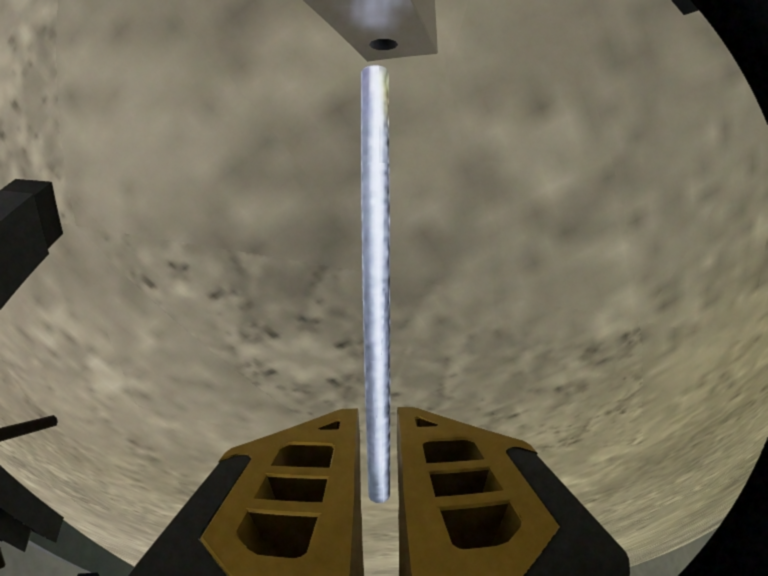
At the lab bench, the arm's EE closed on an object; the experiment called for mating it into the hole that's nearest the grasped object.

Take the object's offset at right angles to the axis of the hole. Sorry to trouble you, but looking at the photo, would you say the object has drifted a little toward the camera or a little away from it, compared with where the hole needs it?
toward
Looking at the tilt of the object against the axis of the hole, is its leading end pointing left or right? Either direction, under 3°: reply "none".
none
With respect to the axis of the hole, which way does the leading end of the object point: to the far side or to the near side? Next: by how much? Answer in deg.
1° to the near side
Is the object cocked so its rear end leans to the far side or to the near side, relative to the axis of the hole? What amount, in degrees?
1° to the far side
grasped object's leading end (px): [374, 69]
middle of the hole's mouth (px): [383, 44]
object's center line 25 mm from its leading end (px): [375, 175]
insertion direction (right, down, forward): [-0.01, -0.98, -0.19]
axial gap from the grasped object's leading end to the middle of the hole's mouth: 0.0084 m
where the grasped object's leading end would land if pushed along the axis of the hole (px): [374, 37]
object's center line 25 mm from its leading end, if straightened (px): [375, 175]
